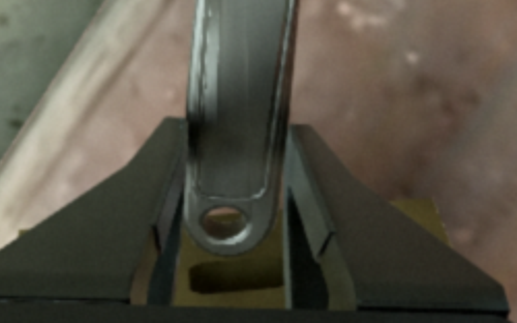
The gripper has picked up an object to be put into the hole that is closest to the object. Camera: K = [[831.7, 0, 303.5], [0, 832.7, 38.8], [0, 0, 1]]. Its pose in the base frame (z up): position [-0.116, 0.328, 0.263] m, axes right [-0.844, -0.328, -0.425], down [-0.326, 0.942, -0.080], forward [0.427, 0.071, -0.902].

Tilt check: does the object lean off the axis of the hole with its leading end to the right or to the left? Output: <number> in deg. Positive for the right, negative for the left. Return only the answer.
-4
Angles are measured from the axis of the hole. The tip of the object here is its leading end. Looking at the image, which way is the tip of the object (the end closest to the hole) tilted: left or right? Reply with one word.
left
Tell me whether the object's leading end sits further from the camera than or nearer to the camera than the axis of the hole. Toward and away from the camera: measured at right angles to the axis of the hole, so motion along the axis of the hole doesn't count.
further
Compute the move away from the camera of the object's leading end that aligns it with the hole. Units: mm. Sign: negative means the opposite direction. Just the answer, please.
-1
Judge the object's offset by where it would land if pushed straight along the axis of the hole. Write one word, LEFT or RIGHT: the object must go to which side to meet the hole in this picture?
RIGHT
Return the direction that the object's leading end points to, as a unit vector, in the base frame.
[0.05, 0.87, -0.49]
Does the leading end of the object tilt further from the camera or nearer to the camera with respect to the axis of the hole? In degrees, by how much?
1 degree nearer
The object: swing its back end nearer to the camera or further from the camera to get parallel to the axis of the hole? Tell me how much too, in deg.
1 degree nearer
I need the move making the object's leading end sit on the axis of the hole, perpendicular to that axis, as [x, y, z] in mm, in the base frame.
[-3.7, -0.6, -0.9]
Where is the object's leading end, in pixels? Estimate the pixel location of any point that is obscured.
x=225, y=250
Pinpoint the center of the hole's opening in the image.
x=240, y=274
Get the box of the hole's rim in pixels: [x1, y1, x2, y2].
[188, 256, 292, 294]
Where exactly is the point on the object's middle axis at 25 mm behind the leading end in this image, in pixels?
x=232, y=174
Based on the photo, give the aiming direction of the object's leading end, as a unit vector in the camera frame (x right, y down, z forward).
[-0.12, 0.84, 0.53]
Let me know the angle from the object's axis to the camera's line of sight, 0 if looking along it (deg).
43
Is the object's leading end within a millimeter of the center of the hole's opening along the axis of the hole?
no
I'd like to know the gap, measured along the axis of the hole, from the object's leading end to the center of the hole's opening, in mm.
7
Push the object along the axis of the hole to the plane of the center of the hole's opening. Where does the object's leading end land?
x=225, y=271
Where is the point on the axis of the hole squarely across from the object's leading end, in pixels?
x=240, y=254
